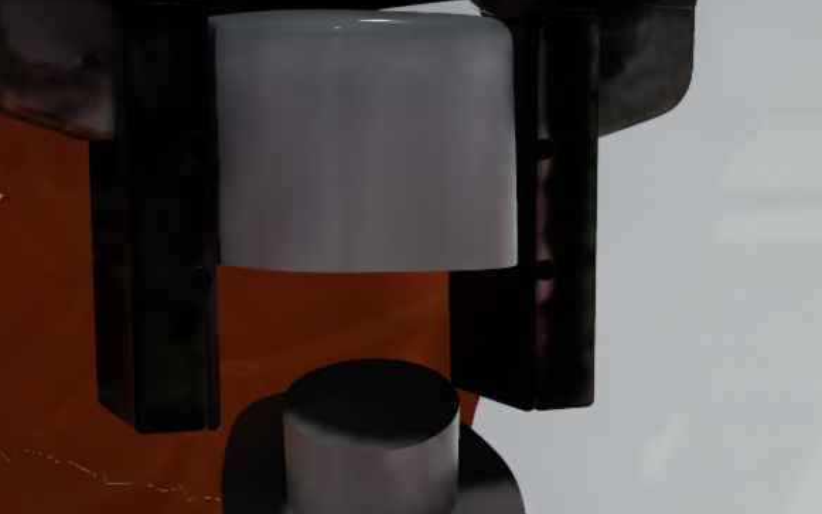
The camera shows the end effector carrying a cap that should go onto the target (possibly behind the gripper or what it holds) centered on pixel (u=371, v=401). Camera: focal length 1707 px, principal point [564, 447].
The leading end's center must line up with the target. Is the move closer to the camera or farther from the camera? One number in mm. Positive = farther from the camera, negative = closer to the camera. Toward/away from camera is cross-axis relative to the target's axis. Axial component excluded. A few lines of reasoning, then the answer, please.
Leading end at [342, 258], target at [371, 401]
Gap along the axis ≈ 18.1 mm
Pushed straight on, it lands at [345, 418]
Its miss has a component of 16.7 px closer to the camera
Scale that way ≈ 5.29 px/mm
Offset = 16.7 / 5.29 = 3.2 mm
=> 3.2
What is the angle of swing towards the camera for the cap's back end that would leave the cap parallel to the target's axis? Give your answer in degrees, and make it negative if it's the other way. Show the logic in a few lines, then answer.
If it were straight, the cap would be seen about 62° from end-on
It's seen about 87° from end-on
Its back end leans 87 - 62 = 25° farther from the camera, so its leading end points closer to the camera
=> 25
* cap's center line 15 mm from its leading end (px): [338, 97]
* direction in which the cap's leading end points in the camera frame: [0.00, 0.99, 0.16]
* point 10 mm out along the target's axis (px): [370, 316]
